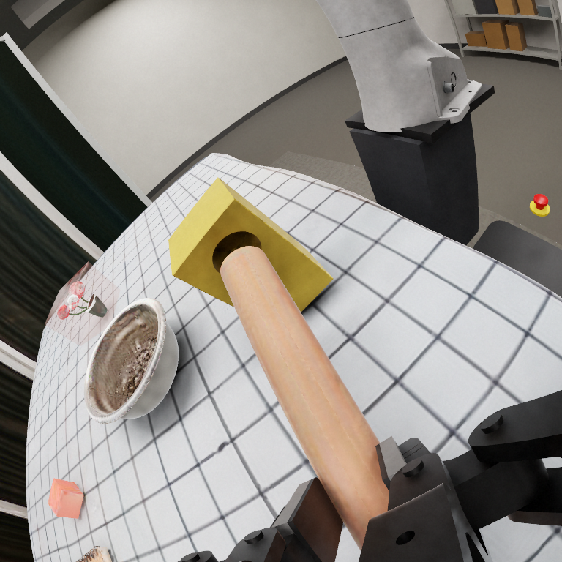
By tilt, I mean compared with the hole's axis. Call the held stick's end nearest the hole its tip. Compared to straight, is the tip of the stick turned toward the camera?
Yes
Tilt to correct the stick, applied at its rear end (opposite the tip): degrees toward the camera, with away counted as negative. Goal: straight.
13°
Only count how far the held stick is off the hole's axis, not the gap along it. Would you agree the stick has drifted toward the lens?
Yes
